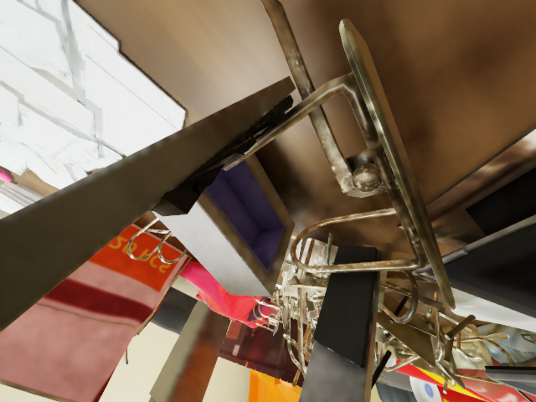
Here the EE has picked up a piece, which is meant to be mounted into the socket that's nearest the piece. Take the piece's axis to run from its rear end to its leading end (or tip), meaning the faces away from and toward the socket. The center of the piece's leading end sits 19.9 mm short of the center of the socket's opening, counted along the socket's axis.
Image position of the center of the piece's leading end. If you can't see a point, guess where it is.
[266, 206]
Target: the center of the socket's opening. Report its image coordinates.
[253, 210]
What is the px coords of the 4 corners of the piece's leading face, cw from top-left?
[225, 164], [239, 155], [297, 239], [290, 253]
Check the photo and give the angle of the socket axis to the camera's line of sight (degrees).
52
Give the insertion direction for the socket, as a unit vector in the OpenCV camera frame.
[-0.80, 0.27, 0.53]
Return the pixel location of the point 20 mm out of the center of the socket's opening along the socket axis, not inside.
[273, 203]
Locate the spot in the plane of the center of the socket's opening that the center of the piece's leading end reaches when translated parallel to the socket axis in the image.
[245, 213]
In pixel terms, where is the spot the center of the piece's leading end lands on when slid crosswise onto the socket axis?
[273, 203]
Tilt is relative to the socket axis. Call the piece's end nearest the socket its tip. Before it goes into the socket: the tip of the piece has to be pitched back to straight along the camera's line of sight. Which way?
Toward the lens
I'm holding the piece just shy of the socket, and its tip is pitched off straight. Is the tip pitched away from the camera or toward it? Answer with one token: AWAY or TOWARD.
AWAY
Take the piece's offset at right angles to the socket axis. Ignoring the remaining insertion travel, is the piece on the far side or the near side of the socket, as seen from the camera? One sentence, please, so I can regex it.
It is on the near side.
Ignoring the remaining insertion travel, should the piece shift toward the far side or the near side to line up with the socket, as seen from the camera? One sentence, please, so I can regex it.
It should shift toward the far side.
